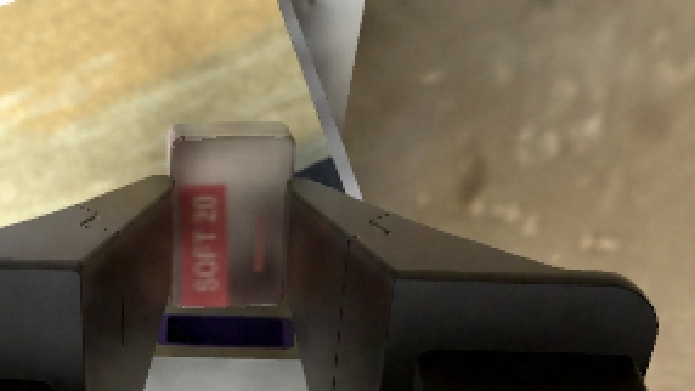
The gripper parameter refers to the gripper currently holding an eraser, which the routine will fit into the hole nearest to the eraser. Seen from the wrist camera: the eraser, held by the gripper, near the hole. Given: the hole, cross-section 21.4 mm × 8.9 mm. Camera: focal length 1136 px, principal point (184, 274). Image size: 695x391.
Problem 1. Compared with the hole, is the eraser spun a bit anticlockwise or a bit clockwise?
anticlockwise
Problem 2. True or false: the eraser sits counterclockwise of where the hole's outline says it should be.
True.
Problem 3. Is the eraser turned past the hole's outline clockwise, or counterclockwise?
counterclockwise
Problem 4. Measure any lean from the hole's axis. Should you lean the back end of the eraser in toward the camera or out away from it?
toward
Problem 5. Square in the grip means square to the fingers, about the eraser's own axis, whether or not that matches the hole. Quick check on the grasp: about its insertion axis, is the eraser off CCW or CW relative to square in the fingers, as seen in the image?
CCW
